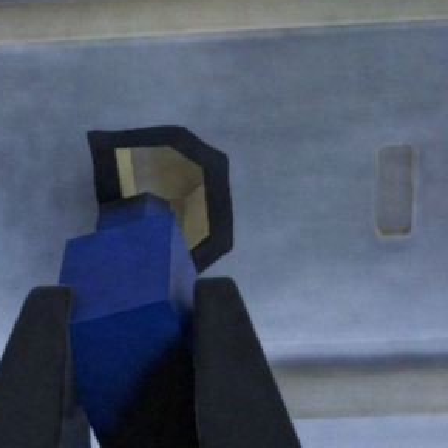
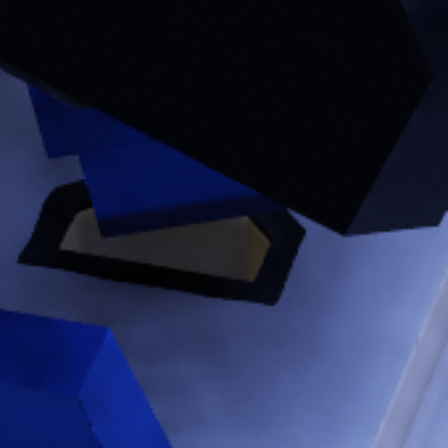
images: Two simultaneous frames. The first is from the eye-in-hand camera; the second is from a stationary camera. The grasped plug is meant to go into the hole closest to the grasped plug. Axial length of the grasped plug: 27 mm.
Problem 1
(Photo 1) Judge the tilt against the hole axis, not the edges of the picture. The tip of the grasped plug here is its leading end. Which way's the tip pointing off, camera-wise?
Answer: Away from the camera.
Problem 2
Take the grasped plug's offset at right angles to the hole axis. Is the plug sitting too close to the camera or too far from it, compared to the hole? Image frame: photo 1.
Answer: Too far
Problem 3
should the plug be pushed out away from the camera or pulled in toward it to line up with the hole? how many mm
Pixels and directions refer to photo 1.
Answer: pulled in toward the camera, 2.9 mm
